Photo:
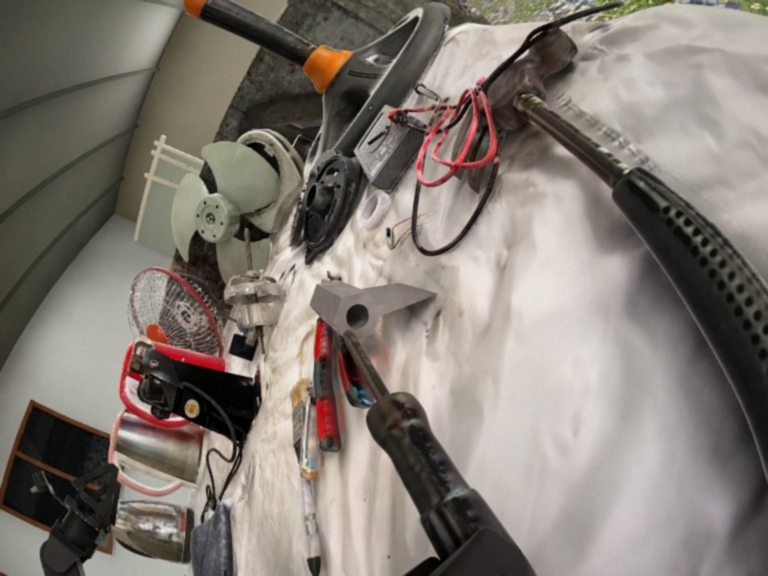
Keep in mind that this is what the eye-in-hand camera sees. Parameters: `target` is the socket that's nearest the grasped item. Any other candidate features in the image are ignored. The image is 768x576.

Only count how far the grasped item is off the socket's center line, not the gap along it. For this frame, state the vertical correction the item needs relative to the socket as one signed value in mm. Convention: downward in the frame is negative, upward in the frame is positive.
+4.8 mm
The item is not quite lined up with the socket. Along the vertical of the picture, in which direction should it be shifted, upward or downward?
Upward
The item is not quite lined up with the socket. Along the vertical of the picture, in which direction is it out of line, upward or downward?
Downward
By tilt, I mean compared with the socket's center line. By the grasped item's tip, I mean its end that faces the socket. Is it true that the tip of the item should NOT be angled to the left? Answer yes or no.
no
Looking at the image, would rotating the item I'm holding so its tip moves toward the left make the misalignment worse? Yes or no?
No
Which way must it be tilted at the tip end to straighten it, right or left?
left
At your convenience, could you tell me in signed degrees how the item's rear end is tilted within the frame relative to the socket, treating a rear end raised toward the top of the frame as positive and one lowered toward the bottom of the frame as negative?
-20°
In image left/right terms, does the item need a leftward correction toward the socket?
No
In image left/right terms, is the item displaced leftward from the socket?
Yes
